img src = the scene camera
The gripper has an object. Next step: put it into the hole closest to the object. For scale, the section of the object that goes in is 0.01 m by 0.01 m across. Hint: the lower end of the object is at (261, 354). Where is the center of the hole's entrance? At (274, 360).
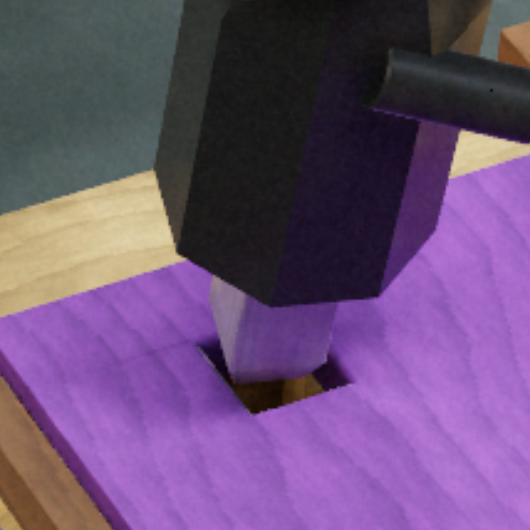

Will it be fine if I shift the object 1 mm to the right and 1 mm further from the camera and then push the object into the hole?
No. Swing the object's back end 6° to the left and 10° further from the camera, pivoting on its bottom. Twist it 14° anticlockwise, as seen from its back end. Then make that move, and guide it straight in.
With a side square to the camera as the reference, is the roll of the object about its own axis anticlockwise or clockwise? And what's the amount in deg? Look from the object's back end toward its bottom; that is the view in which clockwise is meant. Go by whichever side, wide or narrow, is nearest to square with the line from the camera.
Anticlockwise, 22°
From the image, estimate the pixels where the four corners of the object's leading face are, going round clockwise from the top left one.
(213, 326), (291, 319), (309, 382), (231, 389)
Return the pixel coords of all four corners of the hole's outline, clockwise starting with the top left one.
(196, 341), (298, 309), (353, 378), (250, 411)
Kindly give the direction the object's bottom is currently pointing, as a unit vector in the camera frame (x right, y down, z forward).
[-0.11, 0.63, 0.77]
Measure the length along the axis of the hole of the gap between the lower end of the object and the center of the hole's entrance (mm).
2 mm
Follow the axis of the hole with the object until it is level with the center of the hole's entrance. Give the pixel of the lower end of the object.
(260, 366)
